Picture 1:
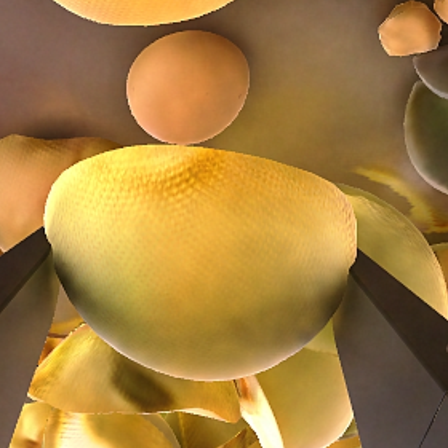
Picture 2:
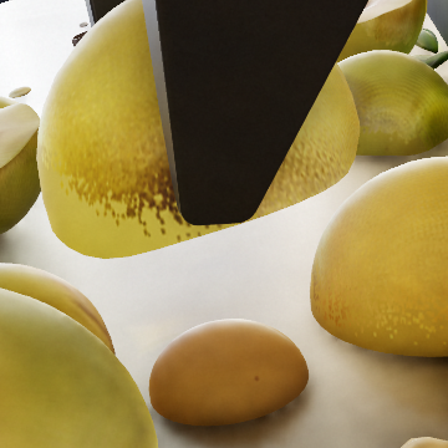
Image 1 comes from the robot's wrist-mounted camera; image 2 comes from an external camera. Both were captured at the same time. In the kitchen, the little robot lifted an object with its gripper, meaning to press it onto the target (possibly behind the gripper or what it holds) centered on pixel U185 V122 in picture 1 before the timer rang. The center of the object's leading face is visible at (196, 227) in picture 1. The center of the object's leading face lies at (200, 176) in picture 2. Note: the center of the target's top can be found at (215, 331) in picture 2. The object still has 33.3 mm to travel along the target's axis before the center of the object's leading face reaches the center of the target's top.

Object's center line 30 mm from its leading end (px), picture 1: (191, 362)
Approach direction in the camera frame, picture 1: [0.06, -0.79, 0.61]
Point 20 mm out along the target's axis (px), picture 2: (196, 242)
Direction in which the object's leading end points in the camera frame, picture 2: [0.27, 0.79, 0.55]
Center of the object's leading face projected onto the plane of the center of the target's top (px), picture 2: (232, 333)
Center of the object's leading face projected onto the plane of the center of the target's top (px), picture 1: (199, 115)
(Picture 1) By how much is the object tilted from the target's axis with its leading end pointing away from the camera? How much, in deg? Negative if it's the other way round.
-4
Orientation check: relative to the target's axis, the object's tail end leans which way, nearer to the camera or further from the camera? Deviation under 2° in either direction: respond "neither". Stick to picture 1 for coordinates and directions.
Further
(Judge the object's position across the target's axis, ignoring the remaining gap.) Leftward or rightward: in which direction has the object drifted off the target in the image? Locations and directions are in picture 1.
Rightward
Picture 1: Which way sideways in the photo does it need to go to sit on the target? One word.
left
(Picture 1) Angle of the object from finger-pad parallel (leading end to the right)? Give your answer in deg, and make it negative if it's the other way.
0
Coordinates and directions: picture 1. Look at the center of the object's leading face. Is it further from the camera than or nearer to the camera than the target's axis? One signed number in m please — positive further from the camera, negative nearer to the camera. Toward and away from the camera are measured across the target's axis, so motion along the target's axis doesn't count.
-0.0026
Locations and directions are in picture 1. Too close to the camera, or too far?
Too close.
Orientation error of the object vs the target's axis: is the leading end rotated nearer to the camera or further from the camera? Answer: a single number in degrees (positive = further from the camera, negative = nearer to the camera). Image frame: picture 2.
0
